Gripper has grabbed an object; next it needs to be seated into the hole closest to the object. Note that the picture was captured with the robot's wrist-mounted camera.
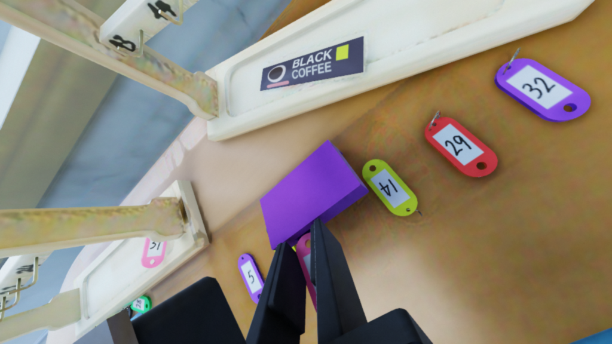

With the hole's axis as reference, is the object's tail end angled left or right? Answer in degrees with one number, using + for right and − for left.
1
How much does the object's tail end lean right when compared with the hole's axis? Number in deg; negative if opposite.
1
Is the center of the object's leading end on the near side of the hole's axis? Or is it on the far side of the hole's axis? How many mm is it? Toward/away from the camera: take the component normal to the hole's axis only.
near side, 1.0 mm
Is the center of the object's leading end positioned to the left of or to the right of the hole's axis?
left
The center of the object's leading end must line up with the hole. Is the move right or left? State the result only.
right
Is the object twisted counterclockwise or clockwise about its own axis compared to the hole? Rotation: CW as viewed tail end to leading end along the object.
clockwise
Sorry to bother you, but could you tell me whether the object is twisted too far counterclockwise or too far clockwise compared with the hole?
Clockwise
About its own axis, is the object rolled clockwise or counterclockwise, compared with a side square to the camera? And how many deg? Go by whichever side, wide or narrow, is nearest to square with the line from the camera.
counterclockwise, 14°
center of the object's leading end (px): (305, 234)
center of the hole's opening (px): (308, 231)
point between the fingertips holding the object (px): (308, 245)
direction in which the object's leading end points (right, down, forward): [-0.38, -0.71, 0.60]
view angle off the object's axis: 70°
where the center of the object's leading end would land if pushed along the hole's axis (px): (304, 232)
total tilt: 2°
